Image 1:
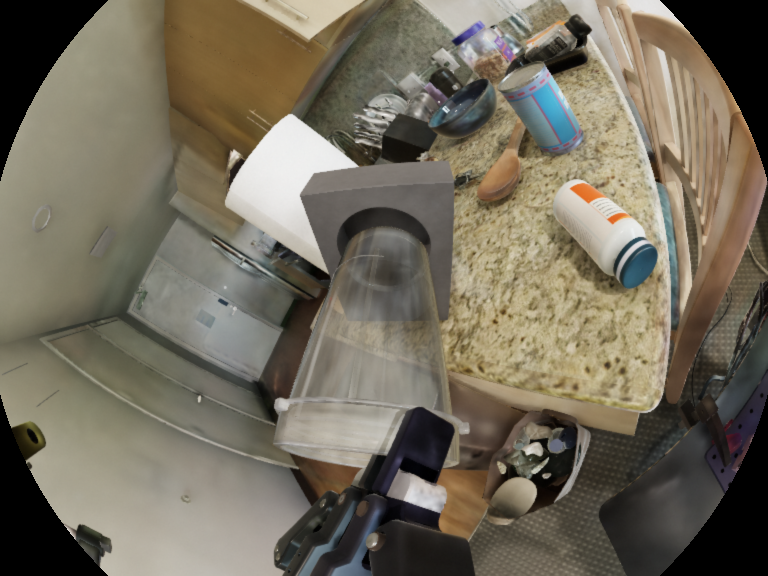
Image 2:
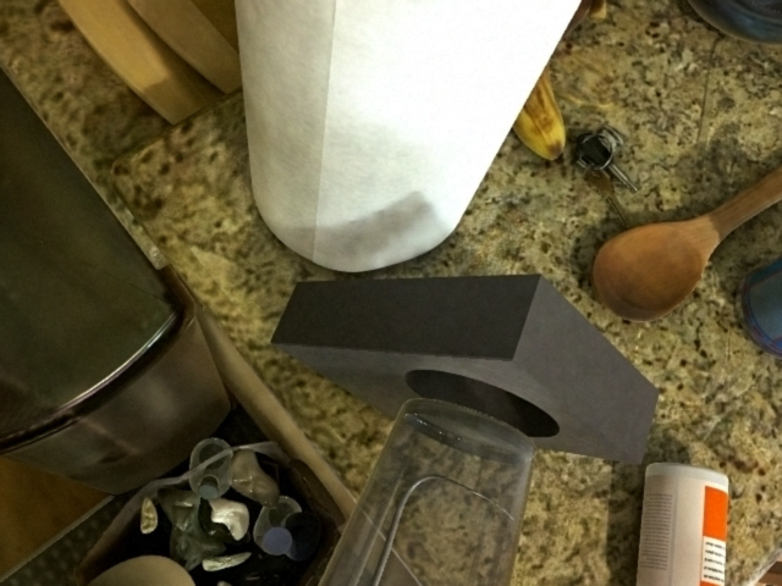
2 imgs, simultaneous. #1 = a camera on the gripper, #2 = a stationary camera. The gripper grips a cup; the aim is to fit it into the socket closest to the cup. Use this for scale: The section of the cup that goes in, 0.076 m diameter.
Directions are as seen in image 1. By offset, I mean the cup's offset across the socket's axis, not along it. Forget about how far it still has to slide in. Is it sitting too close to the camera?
No
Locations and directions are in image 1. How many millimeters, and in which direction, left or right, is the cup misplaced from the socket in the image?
4 mm, right
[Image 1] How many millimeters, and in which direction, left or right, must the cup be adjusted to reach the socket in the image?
4 mm, left
